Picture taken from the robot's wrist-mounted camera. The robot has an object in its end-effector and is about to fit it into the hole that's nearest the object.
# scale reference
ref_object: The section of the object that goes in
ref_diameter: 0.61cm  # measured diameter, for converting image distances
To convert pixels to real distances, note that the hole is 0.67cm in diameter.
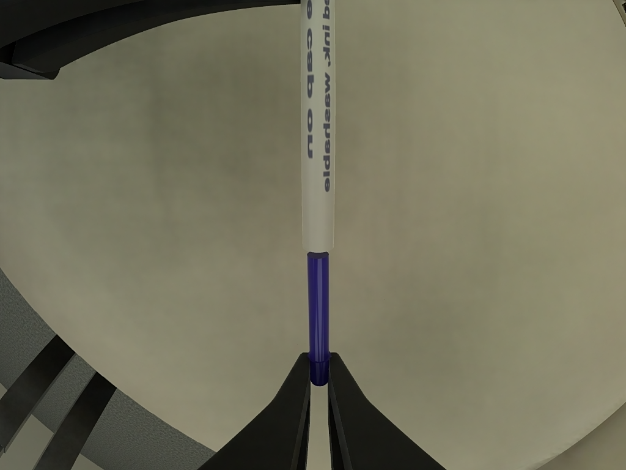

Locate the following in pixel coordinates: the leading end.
(317, 254)
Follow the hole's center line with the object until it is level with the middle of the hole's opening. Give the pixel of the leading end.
(317, 243)
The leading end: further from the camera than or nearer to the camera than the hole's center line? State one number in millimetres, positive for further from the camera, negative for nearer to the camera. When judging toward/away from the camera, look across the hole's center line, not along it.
+2
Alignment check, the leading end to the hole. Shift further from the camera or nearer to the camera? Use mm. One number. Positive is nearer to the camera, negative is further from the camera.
+2
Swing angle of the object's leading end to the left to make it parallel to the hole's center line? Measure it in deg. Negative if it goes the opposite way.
-1
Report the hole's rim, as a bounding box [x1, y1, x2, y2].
[305, 241, 331, 251]
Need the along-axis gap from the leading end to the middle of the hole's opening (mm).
3 mm
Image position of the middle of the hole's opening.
(318, 246)
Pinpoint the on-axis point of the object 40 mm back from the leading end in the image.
(319, 362)
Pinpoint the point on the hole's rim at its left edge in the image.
(305, 246)
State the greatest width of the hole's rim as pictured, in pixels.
26 px
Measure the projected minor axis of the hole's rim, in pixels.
10 px
